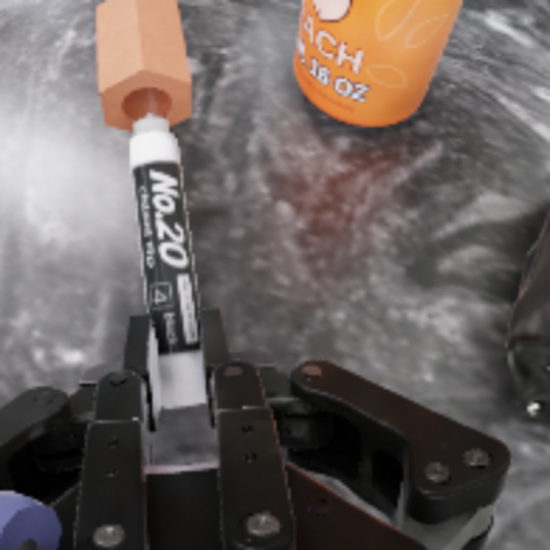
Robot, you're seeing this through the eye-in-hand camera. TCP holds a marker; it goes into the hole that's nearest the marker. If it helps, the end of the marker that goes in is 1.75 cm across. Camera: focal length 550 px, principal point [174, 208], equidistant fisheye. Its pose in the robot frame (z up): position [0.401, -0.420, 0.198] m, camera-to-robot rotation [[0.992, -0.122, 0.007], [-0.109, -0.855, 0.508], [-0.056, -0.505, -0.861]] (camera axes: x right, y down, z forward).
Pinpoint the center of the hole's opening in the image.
[146, 104]
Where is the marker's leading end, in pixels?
[149, 113]
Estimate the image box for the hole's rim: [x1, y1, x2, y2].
[121, 87, 172, 121]
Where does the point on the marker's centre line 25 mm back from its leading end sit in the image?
[157, 178]
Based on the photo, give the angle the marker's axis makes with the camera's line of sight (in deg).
67
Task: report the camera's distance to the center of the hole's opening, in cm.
20.2 cm
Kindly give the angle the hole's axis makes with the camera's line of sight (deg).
48
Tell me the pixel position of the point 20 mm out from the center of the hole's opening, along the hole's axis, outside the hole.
[151, 148]
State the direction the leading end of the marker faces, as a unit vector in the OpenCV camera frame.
[-0.12, -0.97, 0.22]
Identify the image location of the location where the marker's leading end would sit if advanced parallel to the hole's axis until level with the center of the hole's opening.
[148, 106]
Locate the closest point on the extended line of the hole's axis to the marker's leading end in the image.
[147, 112]
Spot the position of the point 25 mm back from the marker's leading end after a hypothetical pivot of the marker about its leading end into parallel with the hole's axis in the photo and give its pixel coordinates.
[155, 169]
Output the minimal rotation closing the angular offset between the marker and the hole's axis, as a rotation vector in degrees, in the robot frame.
[-18, 0, 0]
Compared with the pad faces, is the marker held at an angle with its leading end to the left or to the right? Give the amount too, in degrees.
2 deg left
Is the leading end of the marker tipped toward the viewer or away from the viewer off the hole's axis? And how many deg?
18 deg toward
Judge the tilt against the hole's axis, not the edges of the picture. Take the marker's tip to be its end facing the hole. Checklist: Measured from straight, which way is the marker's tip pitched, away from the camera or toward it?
The tip is pitched 18° toward the camera.
